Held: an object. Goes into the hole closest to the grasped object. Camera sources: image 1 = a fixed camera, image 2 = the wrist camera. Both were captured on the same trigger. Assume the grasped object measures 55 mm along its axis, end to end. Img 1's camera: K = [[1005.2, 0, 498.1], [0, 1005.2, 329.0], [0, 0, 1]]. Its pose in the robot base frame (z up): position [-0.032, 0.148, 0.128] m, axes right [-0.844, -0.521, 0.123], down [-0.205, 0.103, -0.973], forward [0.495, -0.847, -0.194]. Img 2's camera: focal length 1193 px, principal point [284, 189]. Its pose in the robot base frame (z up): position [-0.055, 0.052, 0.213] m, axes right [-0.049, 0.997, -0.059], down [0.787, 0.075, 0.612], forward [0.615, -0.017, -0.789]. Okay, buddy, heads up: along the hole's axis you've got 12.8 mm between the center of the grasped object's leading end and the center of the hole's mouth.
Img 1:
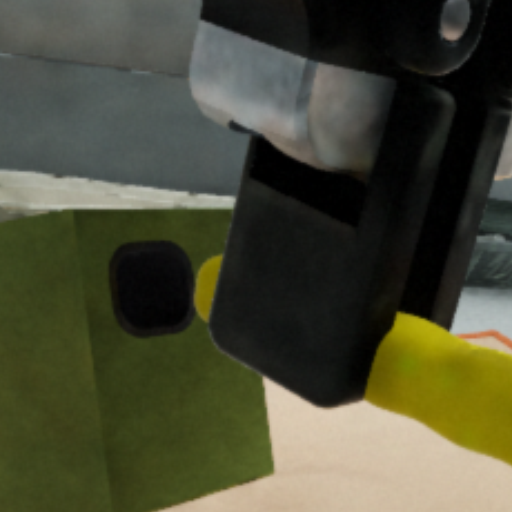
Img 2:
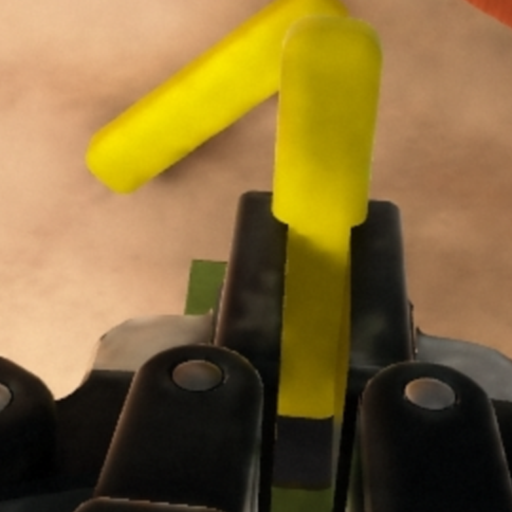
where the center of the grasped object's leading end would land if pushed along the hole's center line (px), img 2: [298, 444]
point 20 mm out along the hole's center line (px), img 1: [258, 275]
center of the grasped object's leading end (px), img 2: [302, 404]
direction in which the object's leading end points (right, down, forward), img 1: [-0.82, -0.33, 0.47]
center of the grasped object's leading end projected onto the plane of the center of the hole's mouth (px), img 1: [153, 289]
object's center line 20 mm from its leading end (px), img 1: [330, 330]
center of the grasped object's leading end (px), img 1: [217, 281]
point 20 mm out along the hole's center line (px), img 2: [303, 380]
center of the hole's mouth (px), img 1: [154, 288]
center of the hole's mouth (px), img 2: [297, 445]
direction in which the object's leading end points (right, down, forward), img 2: [-0.06, 0.86, 0.51]
